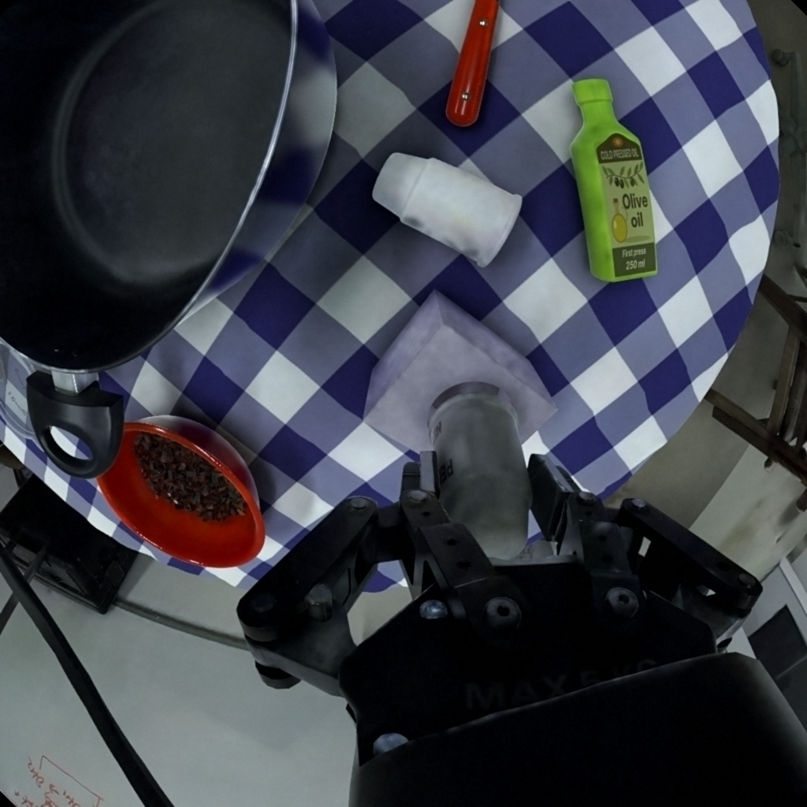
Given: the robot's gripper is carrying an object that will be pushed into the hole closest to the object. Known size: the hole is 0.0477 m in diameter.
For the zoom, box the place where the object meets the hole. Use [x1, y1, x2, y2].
[290, 280, 590, 580]
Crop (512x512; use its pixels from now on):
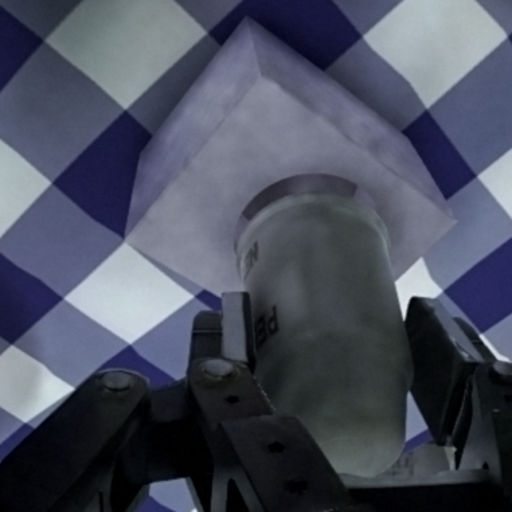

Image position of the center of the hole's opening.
[309, 240]

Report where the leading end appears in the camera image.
[313, 255]

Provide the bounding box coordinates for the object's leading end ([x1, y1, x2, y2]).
[236, 190, 389, 312]

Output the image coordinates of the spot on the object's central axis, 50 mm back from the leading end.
[332, 385]

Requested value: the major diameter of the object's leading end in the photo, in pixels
154 px

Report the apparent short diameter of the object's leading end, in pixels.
121 px

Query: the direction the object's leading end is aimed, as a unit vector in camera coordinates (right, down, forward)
[0.05, -0.56, 0.82]

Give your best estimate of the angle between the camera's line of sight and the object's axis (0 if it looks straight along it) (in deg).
38.8°

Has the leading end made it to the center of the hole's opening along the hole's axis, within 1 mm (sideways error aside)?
No

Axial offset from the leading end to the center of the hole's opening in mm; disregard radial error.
14.5 mm

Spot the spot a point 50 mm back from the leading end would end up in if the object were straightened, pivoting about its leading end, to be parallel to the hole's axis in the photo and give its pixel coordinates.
[340, 378]

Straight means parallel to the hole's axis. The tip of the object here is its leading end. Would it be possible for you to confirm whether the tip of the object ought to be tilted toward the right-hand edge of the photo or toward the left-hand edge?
It ought to be tilted toward the left-hand edge.

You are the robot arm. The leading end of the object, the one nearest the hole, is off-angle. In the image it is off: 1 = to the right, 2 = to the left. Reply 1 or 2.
1

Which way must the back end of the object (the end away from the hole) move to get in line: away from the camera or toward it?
Toward it

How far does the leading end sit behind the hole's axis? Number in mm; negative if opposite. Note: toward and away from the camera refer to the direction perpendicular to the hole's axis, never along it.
-4.4
